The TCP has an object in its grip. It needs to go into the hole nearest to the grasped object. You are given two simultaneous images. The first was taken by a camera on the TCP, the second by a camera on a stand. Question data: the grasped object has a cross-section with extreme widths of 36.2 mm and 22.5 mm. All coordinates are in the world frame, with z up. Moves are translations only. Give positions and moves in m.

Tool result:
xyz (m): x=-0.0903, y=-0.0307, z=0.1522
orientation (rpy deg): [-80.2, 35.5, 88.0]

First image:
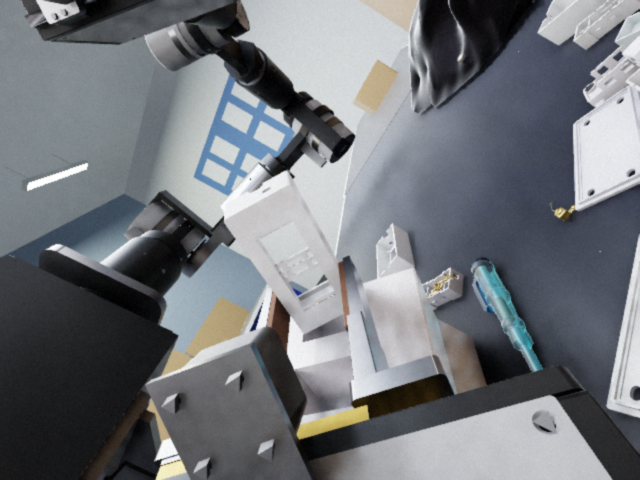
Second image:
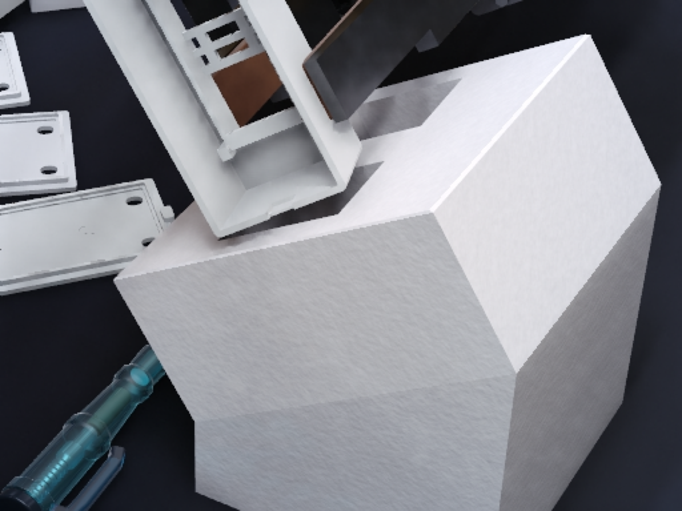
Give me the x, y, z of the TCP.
x=-0.0903, y=-0.0307, z=0.1522

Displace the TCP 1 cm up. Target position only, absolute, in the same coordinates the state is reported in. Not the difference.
x=-0.0903, y=-0.0307, z=0.1622
